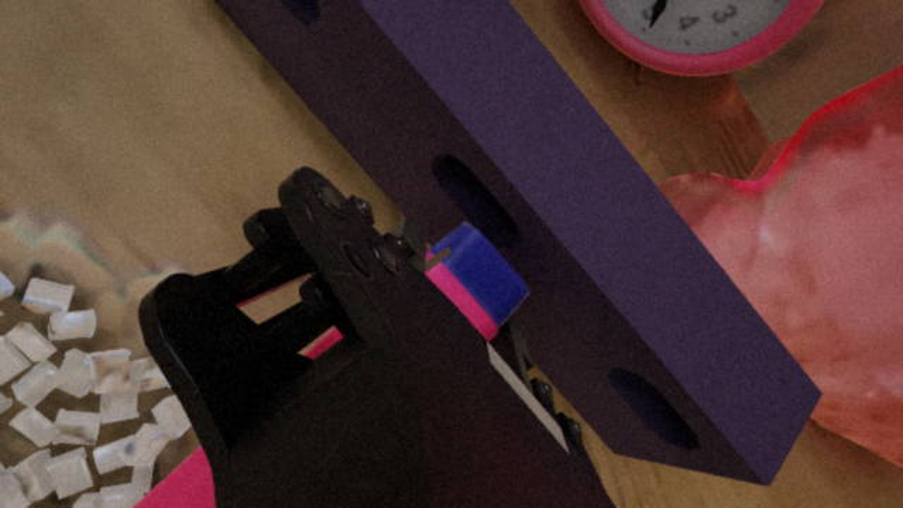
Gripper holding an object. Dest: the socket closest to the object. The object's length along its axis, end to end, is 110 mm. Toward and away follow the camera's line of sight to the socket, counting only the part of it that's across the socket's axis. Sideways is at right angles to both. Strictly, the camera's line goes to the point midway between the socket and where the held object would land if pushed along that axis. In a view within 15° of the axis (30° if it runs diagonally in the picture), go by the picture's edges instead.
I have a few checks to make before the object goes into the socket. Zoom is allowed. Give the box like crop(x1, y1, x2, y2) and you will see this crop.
crop(350, 110, 670, 430)
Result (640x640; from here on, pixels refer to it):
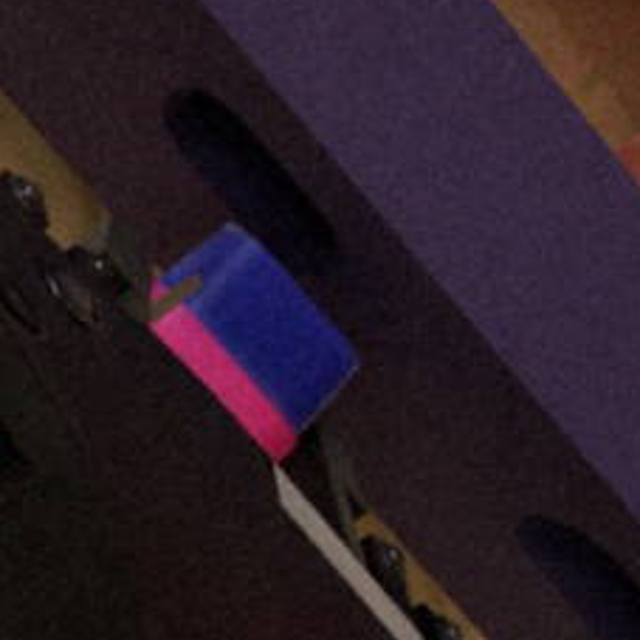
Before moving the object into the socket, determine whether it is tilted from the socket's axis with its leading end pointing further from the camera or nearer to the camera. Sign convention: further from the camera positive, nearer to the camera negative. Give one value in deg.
-14
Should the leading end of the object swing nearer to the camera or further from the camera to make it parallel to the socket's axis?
further
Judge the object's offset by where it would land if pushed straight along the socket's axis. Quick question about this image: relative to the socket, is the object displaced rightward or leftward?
It's displaced rightward.
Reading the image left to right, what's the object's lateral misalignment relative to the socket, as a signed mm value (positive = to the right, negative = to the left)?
+12.8 mm
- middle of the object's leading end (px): (293, 296)
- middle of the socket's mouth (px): (251, 185)
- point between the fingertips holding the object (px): (187, 365)
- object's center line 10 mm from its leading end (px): (232, 353)
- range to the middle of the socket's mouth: 14.9 cm
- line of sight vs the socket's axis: 62°
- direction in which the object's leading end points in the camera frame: [0.72, -0.68, 0.15]
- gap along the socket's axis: 6.3 mm
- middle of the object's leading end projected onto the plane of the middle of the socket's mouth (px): (326, 261)
